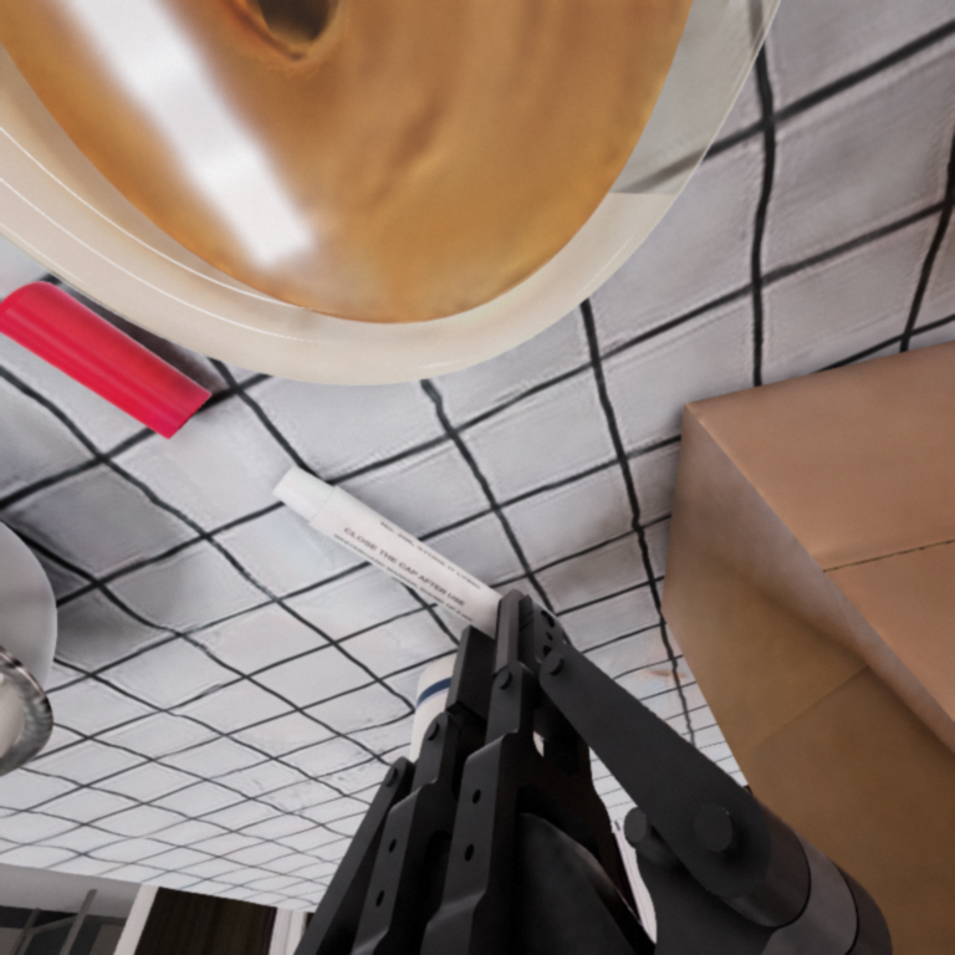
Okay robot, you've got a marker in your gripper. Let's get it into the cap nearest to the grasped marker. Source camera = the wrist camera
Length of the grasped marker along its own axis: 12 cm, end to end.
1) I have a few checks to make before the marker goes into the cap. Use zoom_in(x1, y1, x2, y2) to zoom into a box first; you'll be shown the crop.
zoom_in(150, 310, 460, 620)
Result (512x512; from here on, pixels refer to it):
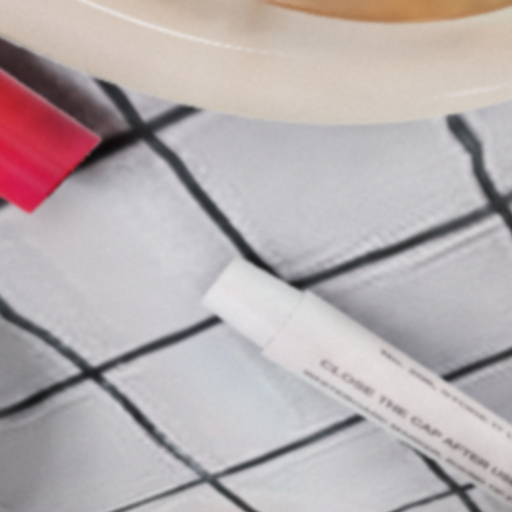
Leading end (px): (218, 278)
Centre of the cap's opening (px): (66, 176)
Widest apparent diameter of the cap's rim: 87 px
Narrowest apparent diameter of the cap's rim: 2 px
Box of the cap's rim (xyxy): [36, 145, 96, 208]
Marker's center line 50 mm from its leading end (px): (431, 415)
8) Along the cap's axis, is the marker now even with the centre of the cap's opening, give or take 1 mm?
No
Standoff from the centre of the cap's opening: 29 mm
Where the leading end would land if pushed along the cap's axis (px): (66, 177)
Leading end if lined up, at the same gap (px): (224, 281)
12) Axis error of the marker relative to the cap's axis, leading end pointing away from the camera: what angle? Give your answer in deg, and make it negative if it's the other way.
14
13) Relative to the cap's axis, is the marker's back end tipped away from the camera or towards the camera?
Towards
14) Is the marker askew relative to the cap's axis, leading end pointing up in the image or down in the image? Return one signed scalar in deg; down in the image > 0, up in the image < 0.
1
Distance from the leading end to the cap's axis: 6 mm
